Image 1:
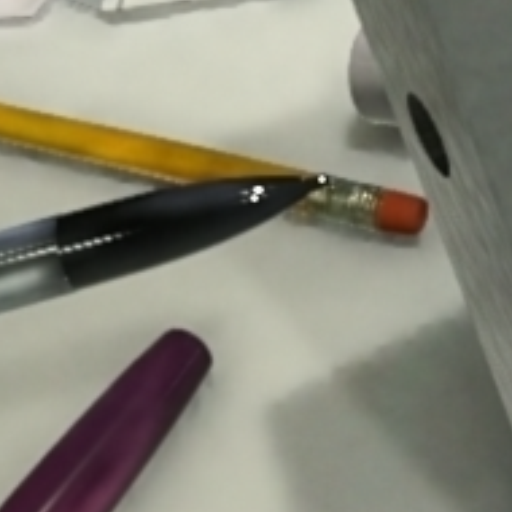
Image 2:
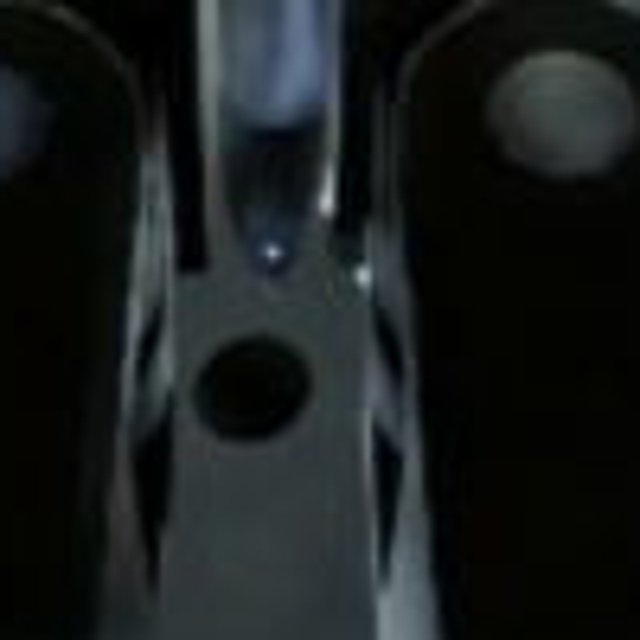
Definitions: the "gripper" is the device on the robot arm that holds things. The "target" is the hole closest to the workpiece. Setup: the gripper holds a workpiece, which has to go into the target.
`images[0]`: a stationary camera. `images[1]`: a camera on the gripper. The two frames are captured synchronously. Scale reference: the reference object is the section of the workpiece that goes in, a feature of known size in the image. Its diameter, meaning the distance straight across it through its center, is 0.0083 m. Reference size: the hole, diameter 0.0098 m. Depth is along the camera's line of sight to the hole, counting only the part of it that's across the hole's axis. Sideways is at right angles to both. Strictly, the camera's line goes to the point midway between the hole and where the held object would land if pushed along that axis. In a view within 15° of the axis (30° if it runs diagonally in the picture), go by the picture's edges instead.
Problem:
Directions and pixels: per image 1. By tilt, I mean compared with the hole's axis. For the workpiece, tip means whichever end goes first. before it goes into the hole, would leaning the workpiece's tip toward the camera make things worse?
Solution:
yes

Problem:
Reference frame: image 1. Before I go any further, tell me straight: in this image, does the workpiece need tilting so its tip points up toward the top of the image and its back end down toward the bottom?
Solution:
Yes

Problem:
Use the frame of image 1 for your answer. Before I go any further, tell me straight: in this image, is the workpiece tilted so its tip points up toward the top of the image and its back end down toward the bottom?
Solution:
No

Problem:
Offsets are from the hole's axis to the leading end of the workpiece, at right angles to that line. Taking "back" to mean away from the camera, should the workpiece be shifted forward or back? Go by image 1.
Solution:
forward

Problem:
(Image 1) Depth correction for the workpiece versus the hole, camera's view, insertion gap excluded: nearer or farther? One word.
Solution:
nearer
